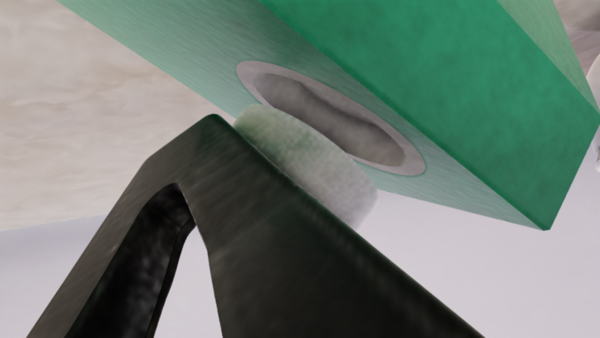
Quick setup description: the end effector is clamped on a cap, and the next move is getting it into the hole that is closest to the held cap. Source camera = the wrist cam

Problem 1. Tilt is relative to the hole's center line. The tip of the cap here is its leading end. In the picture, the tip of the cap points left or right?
right
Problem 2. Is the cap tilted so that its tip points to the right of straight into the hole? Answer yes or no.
yes
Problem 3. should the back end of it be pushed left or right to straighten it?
right
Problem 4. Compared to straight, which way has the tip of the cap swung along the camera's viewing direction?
Away from the camera
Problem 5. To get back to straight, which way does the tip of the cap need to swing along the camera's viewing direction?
Toward the camera
